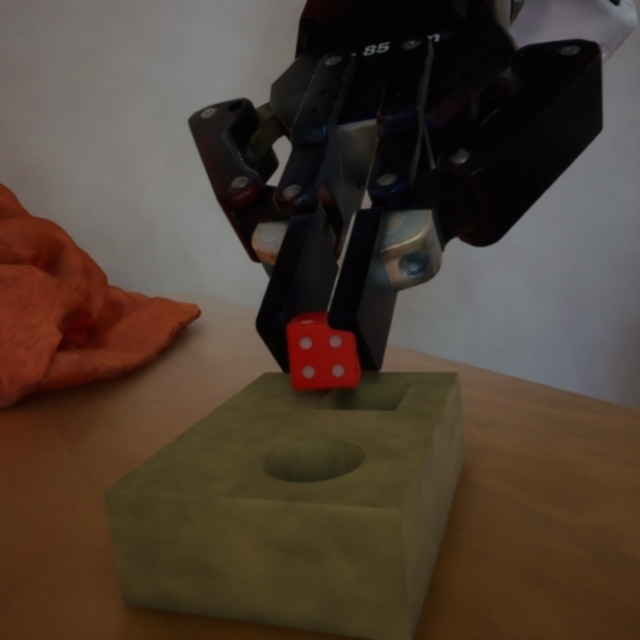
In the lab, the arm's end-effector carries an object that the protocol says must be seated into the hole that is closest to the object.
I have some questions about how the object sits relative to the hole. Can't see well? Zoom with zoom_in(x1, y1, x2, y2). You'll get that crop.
zoom_in(170, 230, 420, 480)
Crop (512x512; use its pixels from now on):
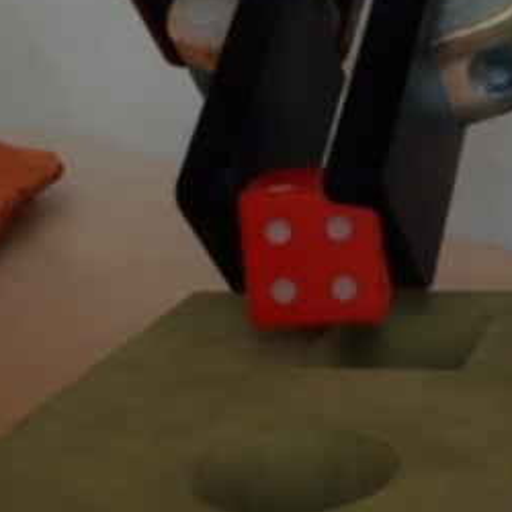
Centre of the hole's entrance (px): (397, 340)
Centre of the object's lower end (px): (325, 306)
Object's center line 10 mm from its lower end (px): (317, 224)
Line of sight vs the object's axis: 74°
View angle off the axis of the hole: 72°
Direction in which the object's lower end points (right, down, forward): [0.09, 0.98, 0.19]
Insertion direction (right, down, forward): [0.10, 0.98, 0.20]
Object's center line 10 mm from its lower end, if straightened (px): (316, 224)
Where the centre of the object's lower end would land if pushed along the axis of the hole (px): (327, 332)

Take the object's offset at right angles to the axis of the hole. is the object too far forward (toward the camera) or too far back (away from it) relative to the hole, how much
too far back, 5 mm

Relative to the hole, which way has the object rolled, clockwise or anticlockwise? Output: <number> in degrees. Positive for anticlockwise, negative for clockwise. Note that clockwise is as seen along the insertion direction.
+12

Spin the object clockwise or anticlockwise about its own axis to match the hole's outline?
Clockwise

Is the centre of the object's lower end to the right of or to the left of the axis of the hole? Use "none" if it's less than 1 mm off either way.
Left

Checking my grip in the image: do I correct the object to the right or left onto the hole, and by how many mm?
Right, 8 mm

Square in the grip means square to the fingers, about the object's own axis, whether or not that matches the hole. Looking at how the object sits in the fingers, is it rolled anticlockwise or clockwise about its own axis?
Anticlockwise
